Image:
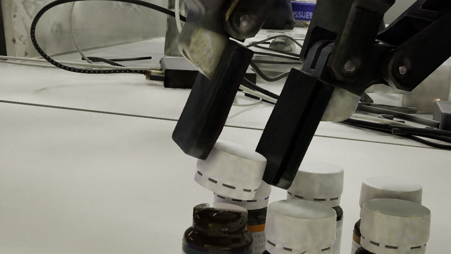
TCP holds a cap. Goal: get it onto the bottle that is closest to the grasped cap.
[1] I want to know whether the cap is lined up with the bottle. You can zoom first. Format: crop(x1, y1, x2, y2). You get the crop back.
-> crop(170, 110, 290, 230)
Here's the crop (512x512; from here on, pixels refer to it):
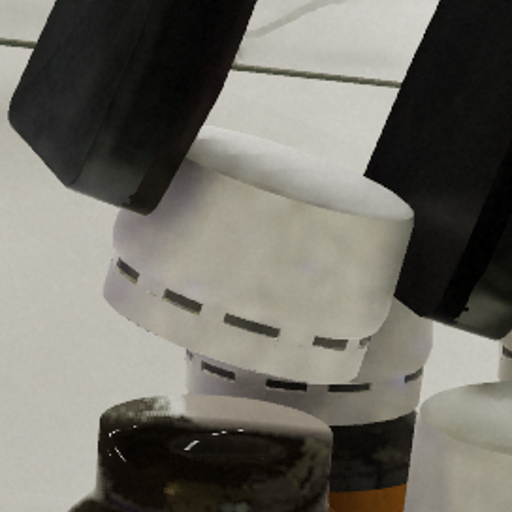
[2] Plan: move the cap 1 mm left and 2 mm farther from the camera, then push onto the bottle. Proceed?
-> Not yet. Swing the cap's top 14 degrees left, pivoting on its lower end. Then make that move, and slide it straight on.
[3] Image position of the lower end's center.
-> [229, 332]
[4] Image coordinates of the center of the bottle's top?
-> [216, 426]
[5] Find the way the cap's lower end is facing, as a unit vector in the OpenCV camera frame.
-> [-0.31, 0.94, 0.15]
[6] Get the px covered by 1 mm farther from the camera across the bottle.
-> 3.6
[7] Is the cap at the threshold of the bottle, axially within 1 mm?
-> No
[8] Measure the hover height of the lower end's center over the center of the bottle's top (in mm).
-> 8
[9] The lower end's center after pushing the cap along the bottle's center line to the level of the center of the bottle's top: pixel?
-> [222, 435]
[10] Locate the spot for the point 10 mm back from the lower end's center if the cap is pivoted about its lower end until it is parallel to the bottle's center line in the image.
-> [238, 205]
